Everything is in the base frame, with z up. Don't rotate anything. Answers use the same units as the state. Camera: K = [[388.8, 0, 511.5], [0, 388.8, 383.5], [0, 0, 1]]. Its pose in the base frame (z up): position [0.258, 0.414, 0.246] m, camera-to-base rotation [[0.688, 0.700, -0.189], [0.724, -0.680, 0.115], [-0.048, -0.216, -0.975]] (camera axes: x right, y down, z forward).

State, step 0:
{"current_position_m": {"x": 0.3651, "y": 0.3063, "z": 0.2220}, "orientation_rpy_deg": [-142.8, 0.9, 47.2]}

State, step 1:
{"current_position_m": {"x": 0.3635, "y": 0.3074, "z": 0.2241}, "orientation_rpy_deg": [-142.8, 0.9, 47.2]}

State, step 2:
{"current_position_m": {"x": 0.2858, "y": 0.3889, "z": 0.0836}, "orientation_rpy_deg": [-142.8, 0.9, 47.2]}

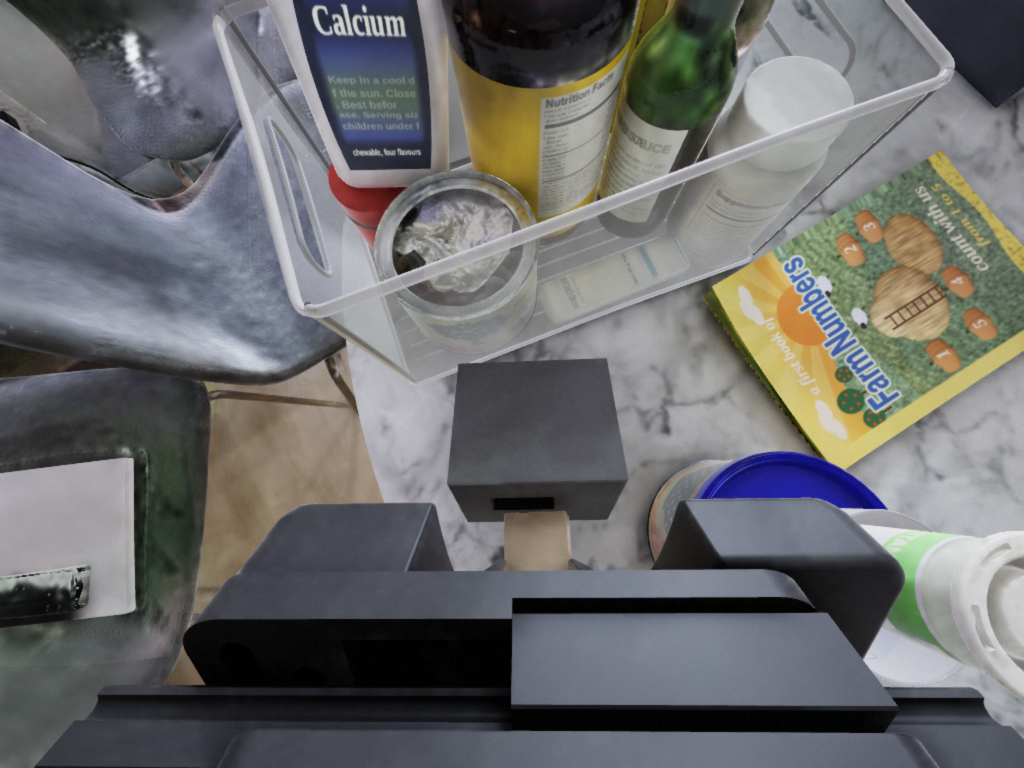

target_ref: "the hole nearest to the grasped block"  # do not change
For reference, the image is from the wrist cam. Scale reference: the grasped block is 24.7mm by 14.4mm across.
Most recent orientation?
[-142.8, 0.9, 47.2]
